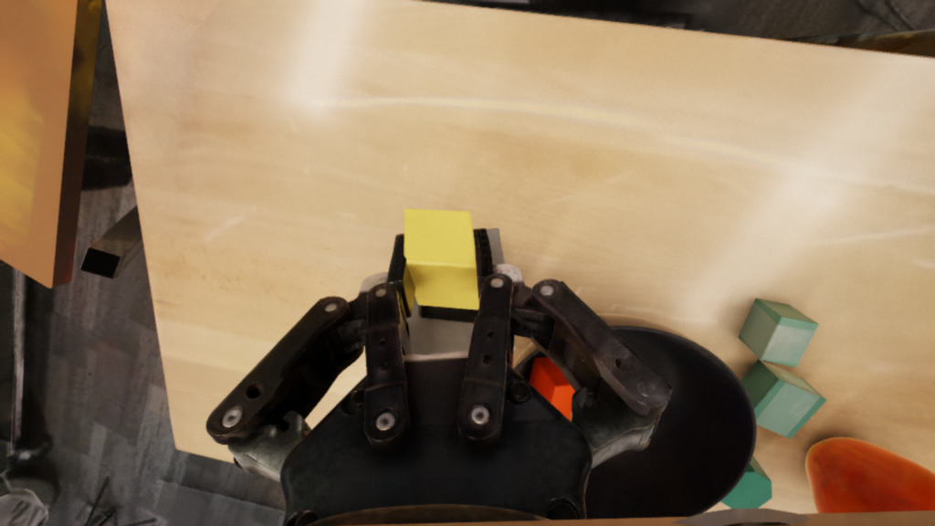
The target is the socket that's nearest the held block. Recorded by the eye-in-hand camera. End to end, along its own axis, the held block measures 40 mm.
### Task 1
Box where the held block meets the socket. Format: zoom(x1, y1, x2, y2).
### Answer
zoom(360, 200, 530, 370)
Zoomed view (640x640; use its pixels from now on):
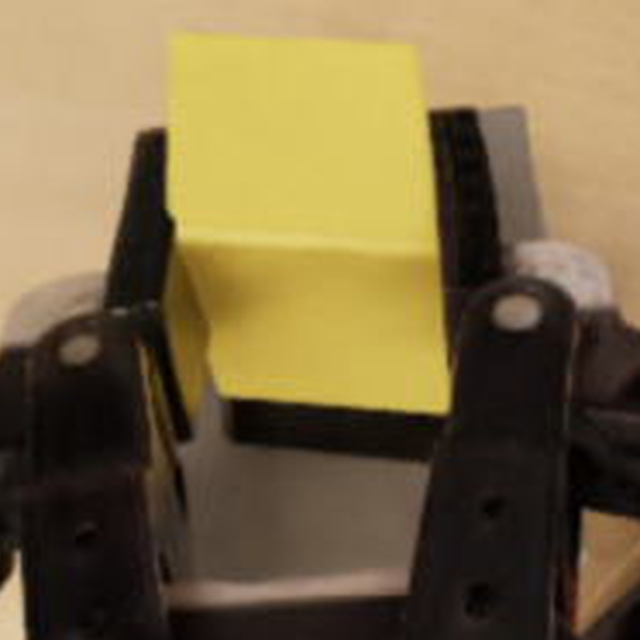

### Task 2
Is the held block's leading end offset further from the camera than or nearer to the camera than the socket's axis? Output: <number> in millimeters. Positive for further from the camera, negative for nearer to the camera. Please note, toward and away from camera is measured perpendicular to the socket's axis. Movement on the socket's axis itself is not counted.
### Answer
+3

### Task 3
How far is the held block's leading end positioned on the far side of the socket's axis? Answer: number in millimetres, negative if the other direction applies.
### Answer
+3

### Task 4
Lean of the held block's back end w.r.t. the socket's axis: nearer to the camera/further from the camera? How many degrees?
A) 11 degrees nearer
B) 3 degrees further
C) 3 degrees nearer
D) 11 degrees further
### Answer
D

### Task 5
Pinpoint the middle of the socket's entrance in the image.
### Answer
[336, 338]

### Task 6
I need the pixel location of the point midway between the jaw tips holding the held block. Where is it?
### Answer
[315, 177]

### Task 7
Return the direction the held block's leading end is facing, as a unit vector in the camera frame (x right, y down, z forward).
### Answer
[0.05, 0.57, 0.82]

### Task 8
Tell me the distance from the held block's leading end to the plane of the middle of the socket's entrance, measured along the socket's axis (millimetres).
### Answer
4

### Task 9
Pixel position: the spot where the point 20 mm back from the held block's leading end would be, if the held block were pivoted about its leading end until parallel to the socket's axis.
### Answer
[319, 251]

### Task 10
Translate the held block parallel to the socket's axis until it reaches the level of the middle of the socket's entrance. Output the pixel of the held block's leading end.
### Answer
[329, 317]

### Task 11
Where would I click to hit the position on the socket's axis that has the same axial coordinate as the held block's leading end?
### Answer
[334, 328]
